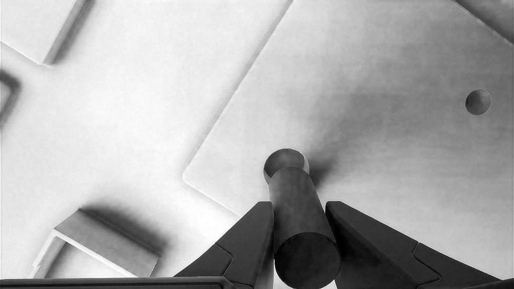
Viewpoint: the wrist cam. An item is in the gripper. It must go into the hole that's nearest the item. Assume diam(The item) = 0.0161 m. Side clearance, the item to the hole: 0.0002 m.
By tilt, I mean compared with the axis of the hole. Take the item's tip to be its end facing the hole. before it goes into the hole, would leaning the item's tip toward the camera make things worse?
yes

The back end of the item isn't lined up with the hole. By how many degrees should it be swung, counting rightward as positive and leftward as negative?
+1.8°

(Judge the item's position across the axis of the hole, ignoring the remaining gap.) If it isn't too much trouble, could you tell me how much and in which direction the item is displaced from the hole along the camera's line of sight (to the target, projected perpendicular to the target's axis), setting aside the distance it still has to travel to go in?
6 mm away from the camera

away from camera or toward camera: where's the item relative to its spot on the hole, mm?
away from camera, 6 mm

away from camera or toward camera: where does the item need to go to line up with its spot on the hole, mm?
toward camera, 6 mm
